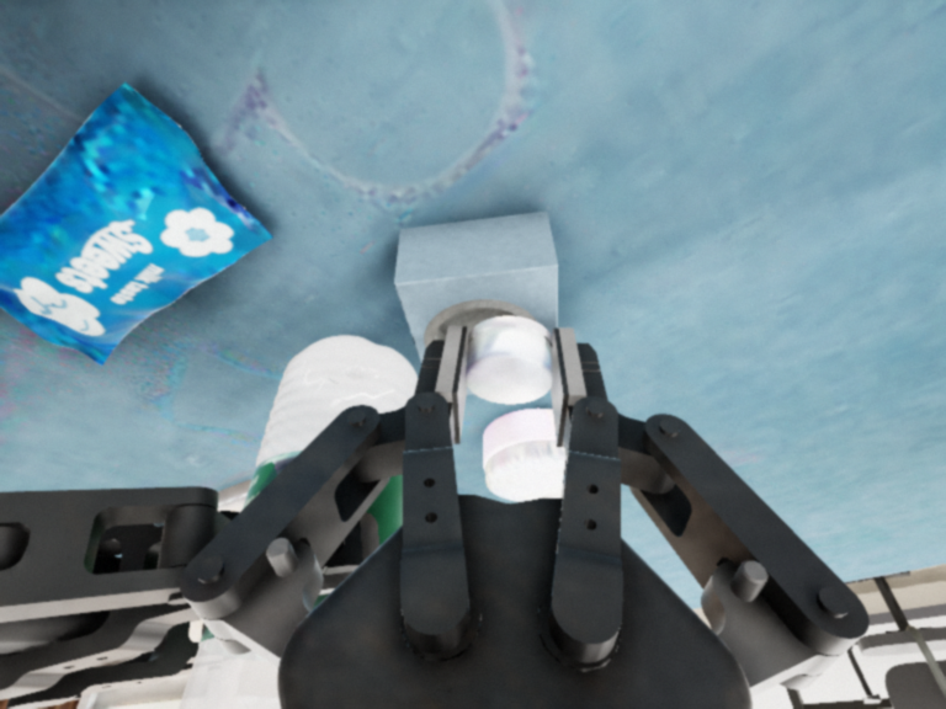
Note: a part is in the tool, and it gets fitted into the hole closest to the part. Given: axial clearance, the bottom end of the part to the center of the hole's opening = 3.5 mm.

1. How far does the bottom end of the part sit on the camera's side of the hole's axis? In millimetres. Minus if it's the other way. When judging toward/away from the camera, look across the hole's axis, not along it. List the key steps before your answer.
Leading end at (510, 340), hole at (482, 340)
Gap along the axis ≈ 3.5 mm
Pushed straight in, it lands at (509, 332)
Its miss has a component of 5.5 px nearer to the camera
Scale that way ≈ 1.78 px/mm
Offset = 5.5 / 1.78 = 3.1 mm
So: 3.1

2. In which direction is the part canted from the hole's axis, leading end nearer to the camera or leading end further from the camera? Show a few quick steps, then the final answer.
Leading end at (510, 340)
10 mm back along its center line: (509, 362)
If it were straight, that would be at (512, 361)
The difference has a component of 0.6 px further from the camera
At about 1.77 px/mm, that's 0.6 / 1.77 = 0.3 mm
Its rear end leans asin(0.3 / 10) = 2° that way, so its leading end points nearer to the camera
So: Nearer

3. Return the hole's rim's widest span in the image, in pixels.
95 px

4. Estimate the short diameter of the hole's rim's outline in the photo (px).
61 px

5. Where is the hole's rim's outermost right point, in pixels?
(530, 336)

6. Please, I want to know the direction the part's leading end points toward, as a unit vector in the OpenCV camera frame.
[0.07, -0.80, 0.60]

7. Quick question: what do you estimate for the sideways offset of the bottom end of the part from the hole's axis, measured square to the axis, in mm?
10.5 mm
